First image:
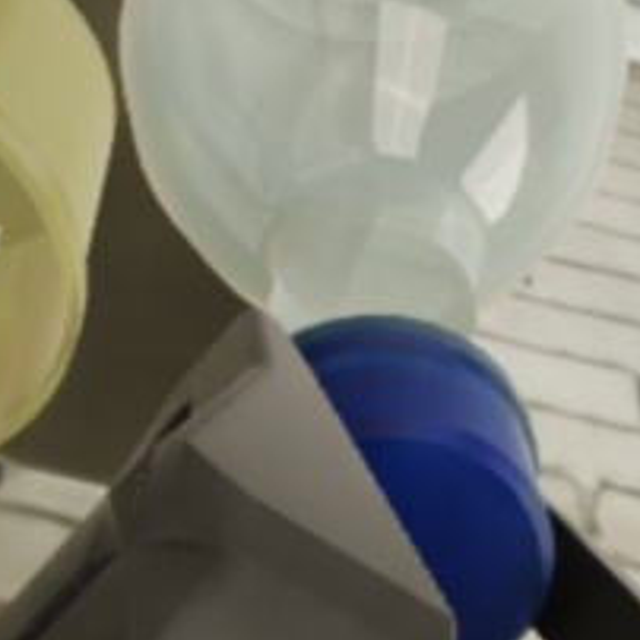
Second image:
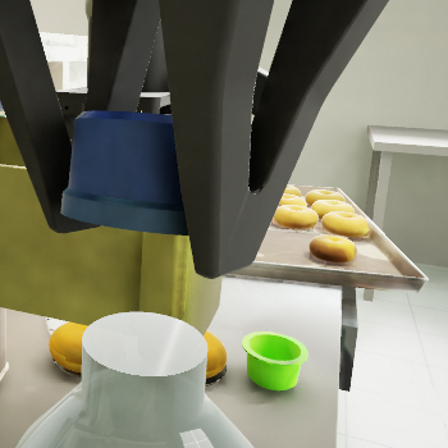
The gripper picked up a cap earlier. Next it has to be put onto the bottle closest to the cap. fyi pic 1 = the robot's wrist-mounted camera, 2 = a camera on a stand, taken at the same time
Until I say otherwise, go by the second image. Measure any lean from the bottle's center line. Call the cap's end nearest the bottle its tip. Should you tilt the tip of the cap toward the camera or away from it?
away

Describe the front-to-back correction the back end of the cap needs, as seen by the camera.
Leaning toward the camera
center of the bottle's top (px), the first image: [373, 312]
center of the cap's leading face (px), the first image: [371, 460]
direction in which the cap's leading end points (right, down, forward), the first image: [-0.05, -0.33, 0.94]
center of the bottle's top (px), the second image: [144, 340]
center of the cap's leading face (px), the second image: [149, 220]
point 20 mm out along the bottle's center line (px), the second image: [148, 250]
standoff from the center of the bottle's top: 26.4 mm
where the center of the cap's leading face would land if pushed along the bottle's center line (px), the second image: [143, 341]
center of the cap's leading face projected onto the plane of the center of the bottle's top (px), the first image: [372, 314]

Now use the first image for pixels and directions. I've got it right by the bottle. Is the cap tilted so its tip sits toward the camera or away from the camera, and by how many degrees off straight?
Tip away from the camera, 10°

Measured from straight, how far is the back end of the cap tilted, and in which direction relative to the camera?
10°, toward the camera
